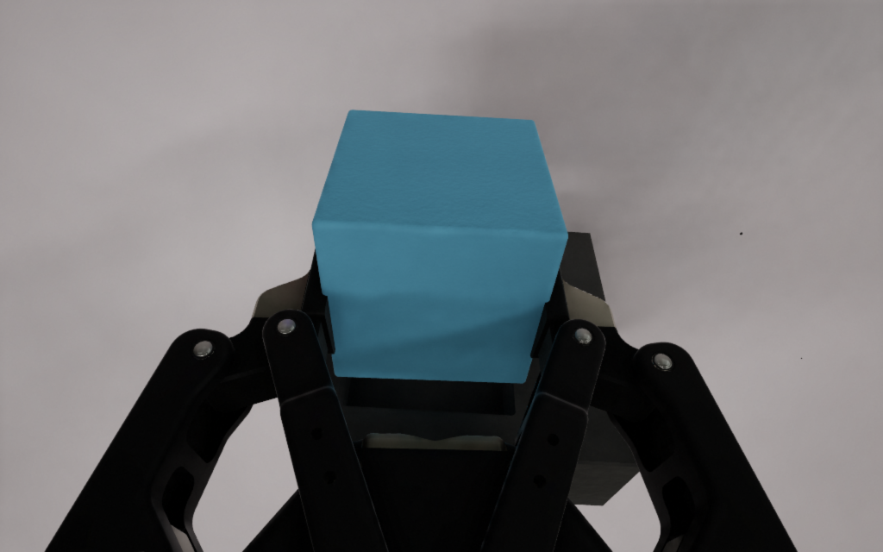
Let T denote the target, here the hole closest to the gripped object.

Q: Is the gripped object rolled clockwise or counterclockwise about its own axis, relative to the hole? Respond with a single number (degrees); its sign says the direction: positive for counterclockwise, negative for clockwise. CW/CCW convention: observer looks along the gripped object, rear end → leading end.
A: 1

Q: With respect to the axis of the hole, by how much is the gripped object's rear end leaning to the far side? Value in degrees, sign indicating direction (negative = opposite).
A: 7

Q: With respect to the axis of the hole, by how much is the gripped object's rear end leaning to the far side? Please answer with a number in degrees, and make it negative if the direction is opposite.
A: 7

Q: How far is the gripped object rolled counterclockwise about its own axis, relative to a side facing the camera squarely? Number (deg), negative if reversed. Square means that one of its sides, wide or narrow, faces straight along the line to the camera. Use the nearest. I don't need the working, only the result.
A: 2

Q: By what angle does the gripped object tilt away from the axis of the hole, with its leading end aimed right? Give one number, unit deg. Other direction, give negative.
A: 1

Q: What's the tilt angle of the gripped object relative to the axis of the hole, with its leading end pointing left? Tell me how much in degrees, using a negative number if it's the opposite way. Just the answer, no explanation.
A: -1

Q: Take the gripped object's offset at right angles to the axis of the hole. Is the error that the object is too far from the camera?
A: No

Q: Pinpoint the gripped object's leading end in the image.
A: (432, 310)

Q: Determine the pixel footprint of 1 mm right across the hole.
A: 2.5

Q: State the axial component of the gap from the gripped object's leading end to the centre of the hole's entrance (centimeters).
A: 2.0 cm

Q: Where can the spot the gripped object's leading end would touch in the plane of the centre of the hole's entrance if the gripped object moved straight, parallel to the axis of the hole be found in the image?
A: (429, 341)

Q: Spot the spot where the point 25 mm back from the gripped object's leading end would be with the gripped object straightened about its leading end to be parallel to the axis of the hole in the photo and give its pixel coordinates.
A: (435, 264)
